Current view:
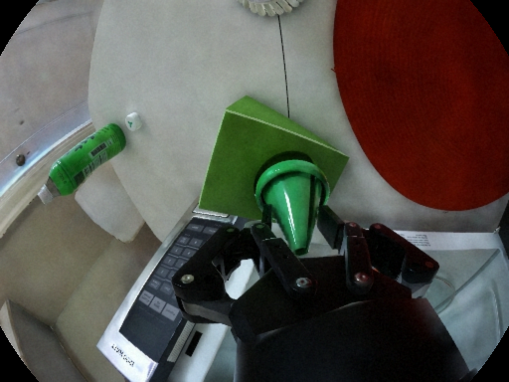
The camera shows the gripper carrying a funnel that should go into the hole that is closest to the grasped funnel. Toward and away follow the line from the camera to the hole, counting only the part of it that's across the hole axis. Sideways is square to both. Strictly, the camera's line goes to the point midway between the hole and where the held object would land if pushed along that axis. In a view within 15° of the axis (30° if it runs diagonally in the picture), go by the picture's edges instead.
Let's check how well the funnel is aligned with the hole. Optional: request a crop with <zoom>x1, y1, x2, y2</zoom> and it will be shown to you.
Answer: <zoom>200, 100, 390, 290</zoom>
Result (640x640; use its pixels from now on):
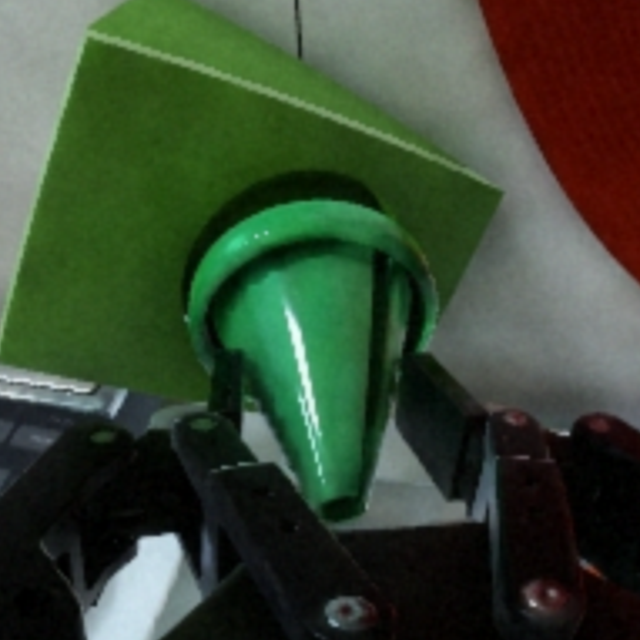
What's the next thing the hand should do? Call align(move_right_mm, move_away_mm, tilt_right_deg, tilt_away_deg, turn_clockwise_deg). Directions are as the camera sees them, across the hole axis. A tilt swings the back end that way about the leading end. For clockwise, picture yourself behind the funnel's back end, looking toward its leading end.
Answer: align(0.4, -1.6, 16, -2, 0)
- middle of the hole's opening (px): [298, 283]
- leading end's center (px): [311, 304]
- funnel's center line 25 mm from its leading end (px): [321, 366]
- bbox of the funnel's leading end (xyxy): [190, 199, 430, 387]
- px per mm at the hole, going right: 3.3
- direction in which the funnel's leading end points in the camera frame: [0.04, -0.64, 0.76]
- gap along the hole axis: 10 mm
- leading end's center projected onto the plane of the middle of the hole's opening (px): [300, 287]
